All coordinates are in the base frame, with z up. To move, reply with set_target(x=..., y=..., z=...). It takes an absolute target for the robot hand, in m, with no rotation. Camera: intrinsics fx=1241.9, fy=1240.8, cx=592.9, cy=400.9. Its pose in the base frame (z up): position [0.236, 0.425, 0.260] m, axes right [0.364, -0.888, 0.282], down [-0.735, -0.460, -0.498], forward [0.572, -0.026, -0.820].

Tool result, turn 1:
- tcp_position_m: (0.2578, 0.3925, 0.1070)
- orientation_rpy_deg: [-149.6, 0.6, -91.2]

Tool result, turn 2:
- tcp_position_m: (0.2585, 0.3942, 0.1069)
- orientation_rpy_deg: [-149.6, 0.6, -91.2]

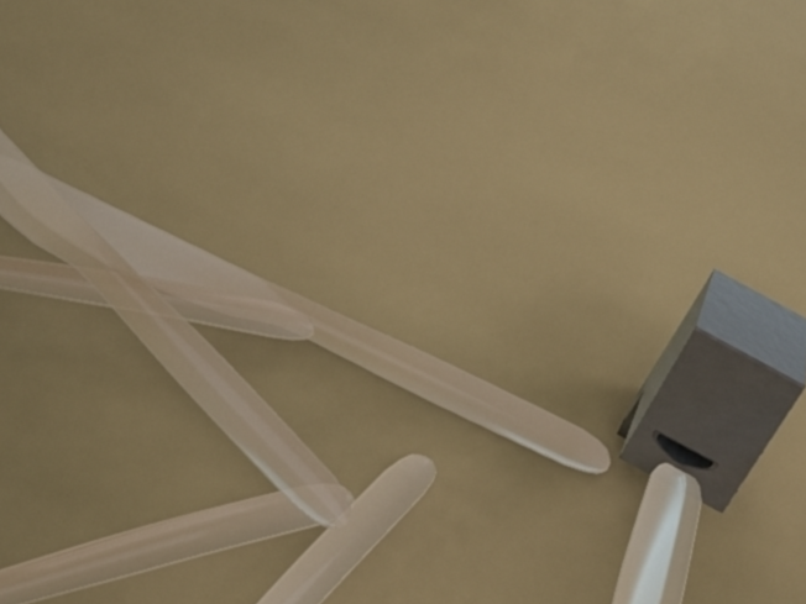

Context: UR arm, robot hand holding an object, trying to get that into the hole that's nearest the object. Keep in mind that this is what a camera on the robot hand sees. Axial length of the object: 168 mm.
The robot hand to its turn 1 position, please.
set_target(x=0.2578, y=0.3925, z=0.1070)
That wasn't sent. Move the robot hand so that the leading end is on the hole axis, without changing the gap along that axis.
set_target(x=0.2601, y=0.3952, z=0.1099)
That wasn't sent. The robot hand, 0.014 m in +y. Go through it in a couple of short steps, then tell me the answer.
Now at (0.2585, 0.3942, 0.1069)
Move by (0.0000, 0.0140, 0.0000)
x: 0.2585 + 0.0000 = 0.2585
y: 0.3942 + 0.0140 = 0.4082
z: 0.1069 + 0.0000 = 0.1069
Final answer: set_target(x=0.2585, y=0.4082, z=0.1069)
